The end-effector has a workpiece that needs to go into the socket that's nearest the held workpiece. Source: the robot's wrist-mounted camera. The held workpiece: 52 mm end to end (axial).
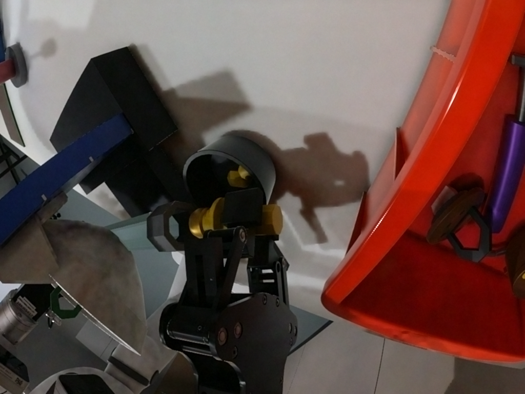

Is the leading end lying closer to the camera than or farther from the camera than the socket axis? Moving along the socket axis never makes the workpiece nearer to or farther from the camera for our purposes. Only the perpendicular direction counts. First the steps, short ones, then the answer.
Leading end at (196, 223), socket at (183, 225)
Gap along the axis ≈ 3.1 mm
Pushed straight in, it lands at (193, 224)
Its miss has a component of 9.5 px farther from the camera
Scale that way ≈ 1.3 px/mm
Offset = 9.5 / 1.3 = 7.3 mm
Answer: Farther
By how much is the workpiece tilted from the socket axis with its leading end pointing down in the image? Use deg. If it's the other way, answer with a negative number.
-6
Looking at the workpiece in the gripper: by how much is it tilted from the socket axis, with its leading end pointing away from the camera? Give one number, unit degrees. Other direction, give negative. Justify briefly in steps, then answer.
If it were straight, the workpiece would be seen about 40° from end-on
It's seen about 52° from end-on
Its back end leans 52 - 40 = 12° farther from the camera, so its leading end points closer to the camera
Answer: -12
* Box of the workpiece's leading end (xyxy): [187, 210, 204, 236]
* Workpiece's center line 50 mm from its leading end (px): (274, 219)
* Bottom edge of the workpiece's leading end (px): (197, 236)
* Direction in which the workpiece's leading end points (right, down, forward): [-0.91, 0.09, 0.40]
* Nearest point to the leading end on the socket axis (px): (186, 225)
